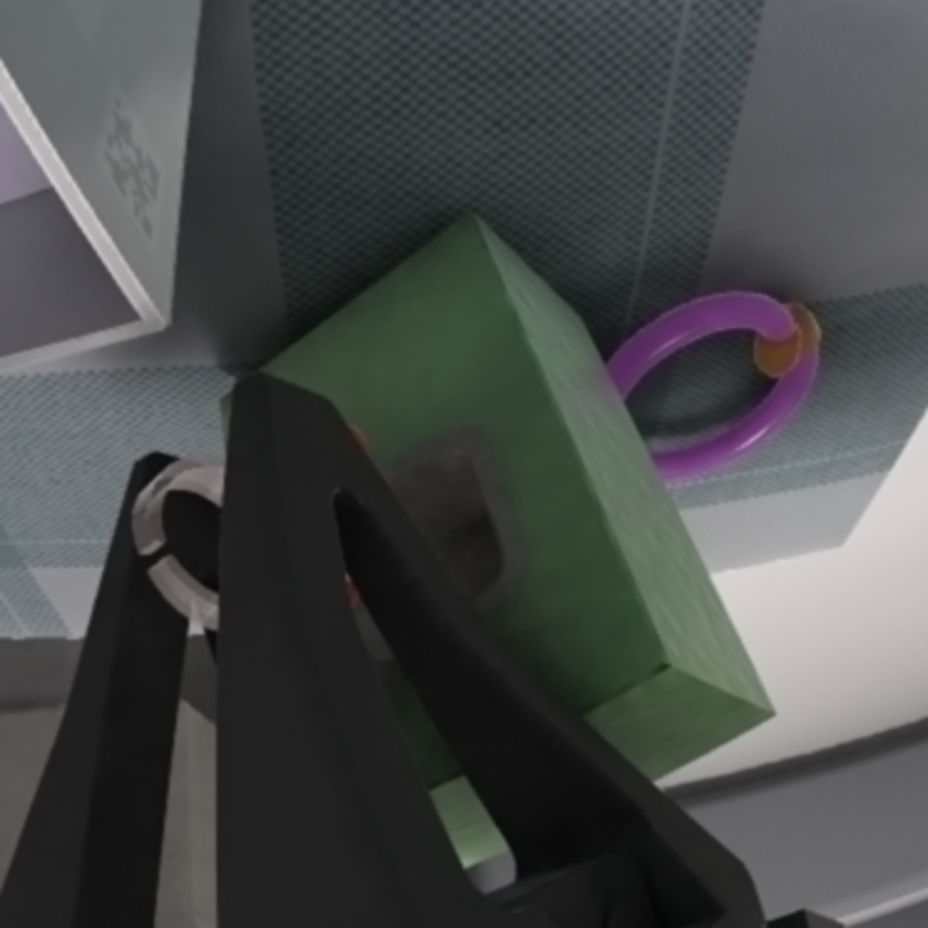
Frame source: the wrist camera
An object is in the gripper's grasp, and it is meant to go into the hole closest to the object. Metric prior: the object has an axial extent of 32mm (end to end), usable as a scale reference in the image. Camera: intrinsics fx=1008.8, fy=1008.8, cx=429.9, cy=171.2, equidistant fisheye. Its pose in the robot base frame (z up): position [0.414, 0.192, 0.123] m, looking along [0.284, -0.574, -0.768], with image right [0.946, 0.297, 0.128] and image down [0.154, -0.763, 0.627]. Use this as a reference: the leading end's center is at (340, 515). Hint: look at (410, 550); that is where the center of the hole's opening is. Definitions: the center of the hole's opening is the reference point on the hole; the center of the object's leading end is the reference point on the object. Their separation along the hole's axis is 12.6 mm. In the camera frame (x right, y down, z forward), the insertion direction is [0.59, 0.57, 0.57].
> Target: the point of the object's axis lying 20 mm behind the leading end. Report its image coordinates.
(231, 539)
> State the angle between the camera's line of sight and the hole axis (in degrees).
43
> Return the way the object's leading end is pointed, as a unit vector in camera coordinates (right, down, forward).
[0.55, 0.13, 0.83]
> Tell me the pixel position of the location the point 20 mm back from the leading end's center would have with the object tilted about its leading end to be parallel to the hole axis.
(230, 452)
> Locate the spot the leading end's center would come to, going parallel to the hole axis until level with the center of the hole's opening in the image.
(400, 548)
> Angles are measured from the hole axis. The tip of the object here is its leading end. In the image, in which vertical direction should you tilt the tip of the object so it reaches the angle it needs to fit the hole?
Down
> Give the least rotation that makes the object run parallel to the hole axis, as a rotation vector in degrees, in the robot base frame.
[-17, -24, -8]
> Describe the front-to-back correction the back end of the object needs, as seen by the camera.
Leaning away from the camera
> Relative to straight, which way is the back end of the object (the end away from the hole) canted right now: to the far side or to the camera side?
Camera side
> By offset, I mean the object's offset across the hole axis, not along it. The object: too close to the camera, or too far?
Too far
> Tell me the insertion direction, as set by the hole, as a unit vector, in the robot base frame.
[0.81, -0.59, 0.00]
